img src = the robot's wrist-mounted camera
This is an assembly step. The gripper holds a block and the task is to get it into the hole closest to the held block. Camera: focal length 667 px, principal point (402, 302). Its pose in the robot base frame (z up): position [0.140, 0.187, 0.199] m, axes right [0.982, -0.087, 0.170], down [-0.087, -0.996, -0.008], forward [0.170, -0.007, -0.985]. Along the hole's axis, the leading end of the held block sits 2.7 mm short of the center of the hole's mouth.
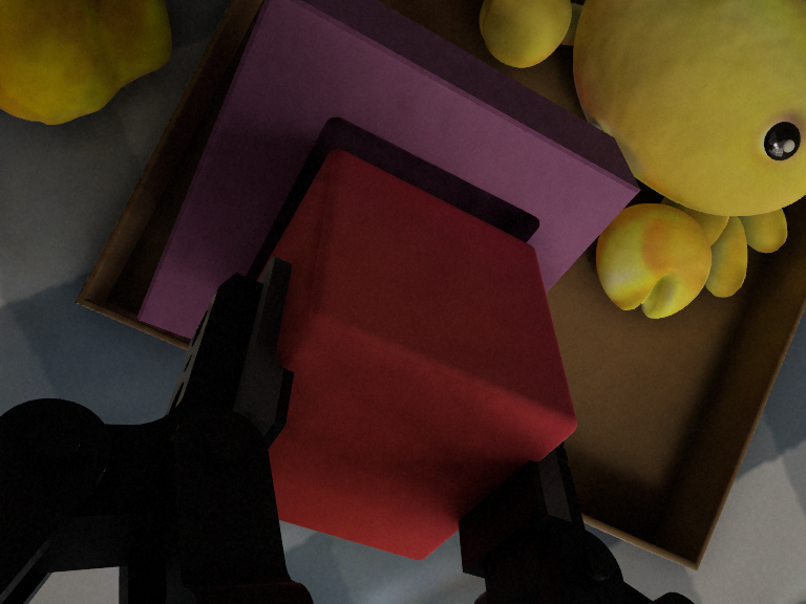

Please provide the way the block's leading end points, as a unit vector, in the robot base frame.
[0.18, 0.65, -0.74]
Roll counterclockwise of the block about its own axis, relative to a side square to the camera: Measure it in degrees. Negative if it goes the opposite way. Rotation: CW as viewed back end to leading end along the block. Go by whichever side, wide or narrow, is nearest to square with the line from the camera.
-28
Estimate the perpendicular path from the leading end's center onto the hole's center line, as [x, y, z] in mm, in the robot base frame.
[0.2, 2.8, 2.5]
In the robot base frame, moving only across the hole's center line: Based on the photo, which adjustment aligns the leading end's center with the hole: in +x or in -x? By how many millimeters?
+x, 0.2 mm
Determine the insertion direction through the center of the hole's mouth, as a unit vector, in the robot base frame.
[0.19, 0.64, -0.74]
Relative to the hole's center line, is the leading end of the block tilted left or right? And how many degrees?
left, 1 degree
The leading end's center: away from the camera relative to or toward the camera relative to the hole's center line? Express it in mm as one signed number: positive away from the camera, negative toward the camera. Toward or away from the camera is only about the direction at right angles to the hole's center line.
3.8
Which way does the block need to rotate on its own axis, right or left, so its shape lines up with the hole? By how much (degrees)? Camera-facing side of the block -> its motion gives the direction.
left, 1 degree
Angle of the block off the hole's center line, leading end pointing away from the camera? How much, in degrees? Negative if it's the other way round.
0
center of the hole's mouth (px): (384, 258)
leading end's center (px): (382, 278)
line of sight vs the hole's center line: 37 degrees
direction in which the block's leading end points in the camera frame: [-0.01, -0.65, 0.76]
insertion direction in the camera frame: [0.00, -0.65, 0.76]
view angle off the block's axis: 39 degrees
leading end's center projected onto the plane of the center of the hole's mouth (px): (383, 271)
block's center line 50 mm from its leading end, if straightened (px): (374, 462)
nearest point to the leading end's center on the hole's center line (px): (383, 265)
